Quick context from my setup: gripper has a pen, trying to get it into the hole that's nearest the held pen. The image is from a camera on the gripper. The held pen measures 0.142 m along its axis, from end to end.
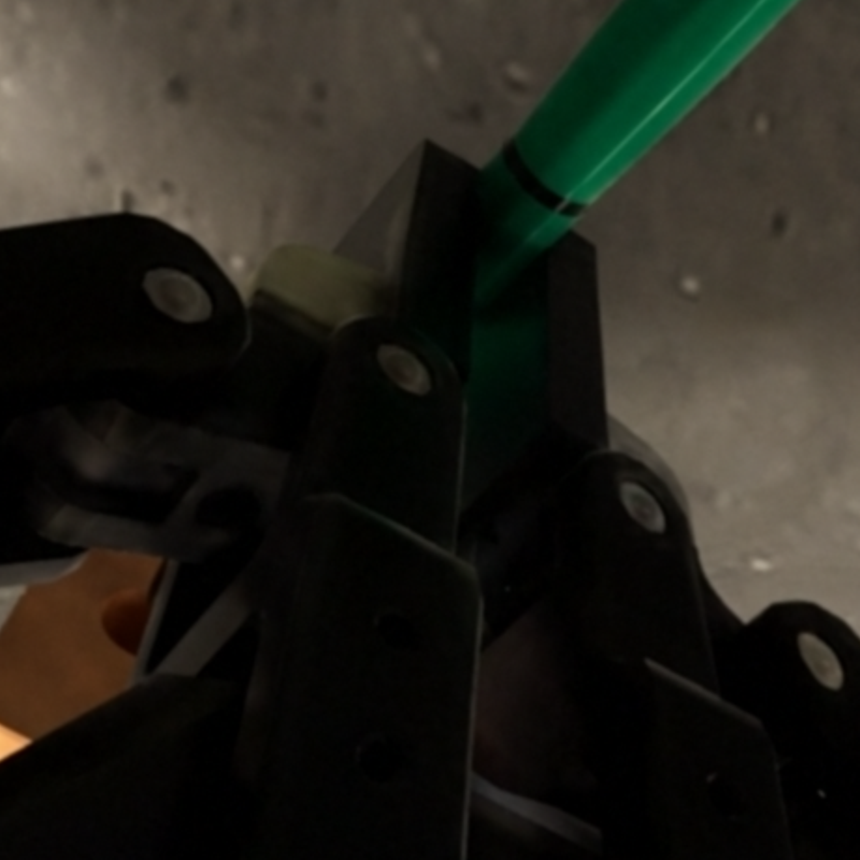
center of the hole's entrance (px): (139, 623)
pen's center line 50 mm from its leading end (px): (350, 389)
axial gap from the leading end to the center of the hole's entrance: 3 mm
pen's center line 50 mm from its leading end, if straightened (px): (305, 347)
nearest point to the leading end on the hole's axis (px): (145, 613)
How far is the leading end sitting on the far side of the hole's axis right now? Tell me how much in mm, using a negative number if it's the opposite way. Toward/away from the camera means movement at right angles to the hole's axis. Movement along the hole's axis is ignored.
3
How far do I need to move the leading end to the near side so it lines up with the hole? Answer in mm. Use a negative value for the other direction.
3
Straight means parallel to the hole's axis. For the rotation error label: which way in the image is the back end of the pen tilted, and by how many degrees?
Right, 8°
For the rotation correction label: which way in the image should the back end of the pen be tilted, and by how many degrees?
Left, 8°
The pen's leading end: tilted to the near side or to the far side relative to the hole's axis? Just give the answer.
far side
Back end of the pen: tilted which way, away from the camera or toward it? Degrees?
Toward the camera, 2°
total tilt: 8°
